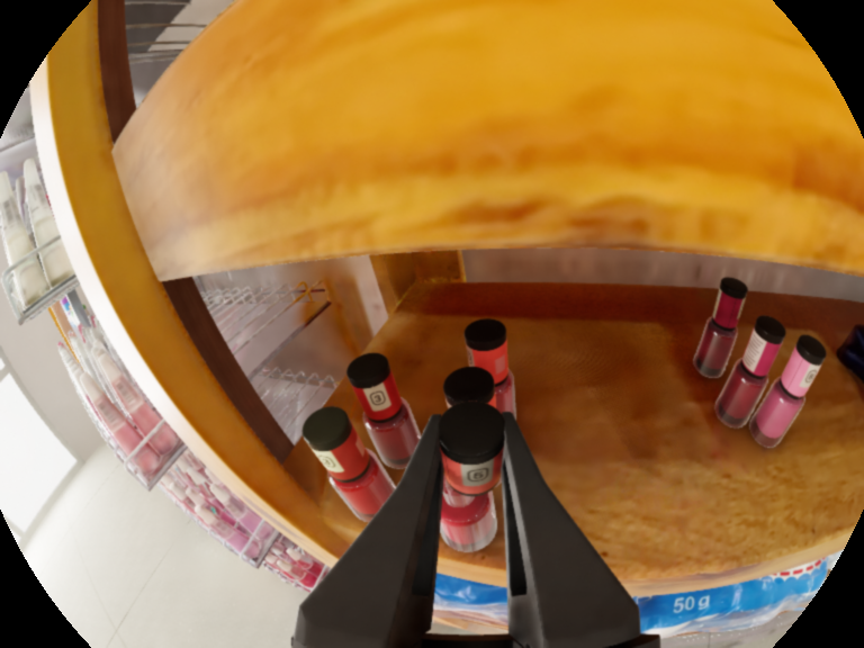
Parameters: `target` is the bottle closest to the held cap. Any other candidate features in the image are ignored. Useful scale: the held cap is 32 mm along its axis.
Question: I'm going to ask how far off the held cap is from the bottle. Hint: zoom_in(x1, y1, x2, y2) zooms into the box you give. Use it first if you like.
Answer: zoom_in(400, 400, 540, 540)
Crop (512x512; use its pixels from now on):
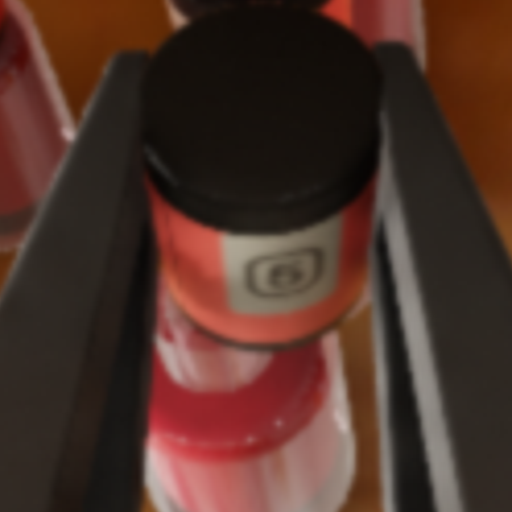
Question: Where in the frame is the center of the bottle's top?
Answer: (204, 299)
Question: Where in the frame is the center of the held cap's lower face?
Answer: (267, 261)
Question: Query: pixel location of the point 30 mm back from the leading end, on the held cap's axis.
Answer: (260, 105)
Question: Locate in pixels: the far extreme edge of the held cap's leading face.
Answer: (247, 178)
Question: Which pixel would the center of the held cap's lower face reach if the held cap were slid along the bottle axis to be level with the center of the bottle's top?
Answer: (270, 279)
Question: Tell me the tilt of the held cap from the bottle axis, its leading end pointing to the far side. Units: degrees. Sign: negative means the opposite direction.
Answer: 4
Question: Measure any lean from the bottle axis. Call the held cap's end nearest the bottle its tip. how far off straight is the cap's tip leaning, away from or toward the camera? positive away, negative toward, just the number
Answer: +4°
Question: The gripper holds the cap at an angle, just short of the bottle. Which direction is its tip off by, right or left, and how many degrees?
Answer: Left, 3 degrees
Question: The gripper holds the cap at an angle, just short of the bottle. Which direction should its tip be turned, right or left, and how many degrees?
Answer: Right, 3 degrees
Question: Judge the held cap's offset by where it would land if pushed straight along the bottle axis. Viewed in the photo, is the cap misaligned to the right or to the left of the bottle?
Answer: Right
